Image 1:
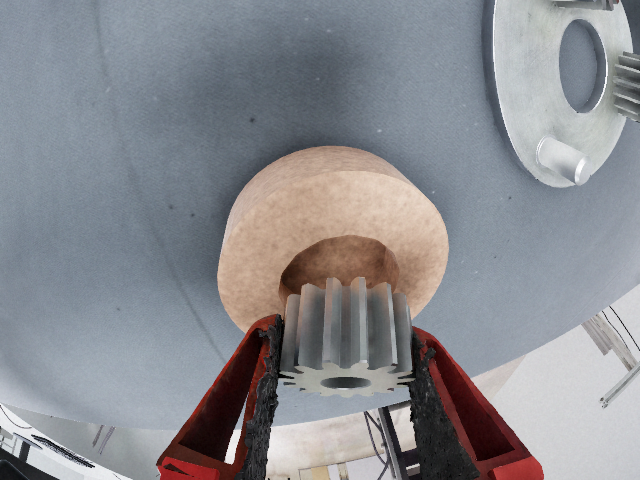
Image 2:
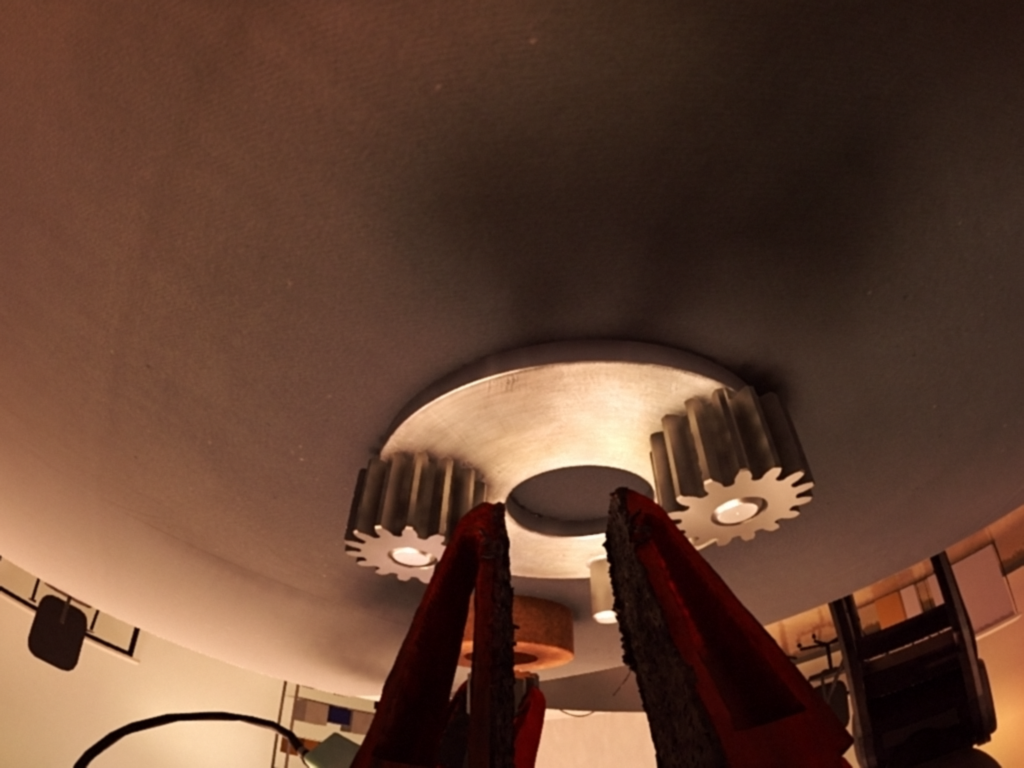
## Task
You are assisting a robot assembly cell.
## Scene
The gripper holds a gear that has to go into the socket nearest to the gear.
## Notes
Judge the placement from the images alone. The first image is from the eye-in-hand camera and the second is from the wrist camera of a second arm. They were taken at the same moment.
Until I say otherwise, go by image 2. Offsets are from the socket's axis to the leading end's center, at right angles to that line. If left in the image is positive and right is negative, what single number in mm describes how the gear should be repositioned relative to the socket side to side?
+2 mm

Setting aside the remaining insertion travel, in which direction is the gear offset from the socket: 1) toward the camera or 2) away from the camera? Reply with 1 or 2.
2

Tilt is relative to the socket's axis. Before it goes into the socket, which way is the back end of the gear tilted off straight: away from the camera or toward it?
The back end is tilted 18° away from the camera.

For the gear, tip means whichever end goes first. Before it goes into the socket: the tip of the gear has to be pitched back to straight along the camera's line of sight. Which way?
Away from the lens
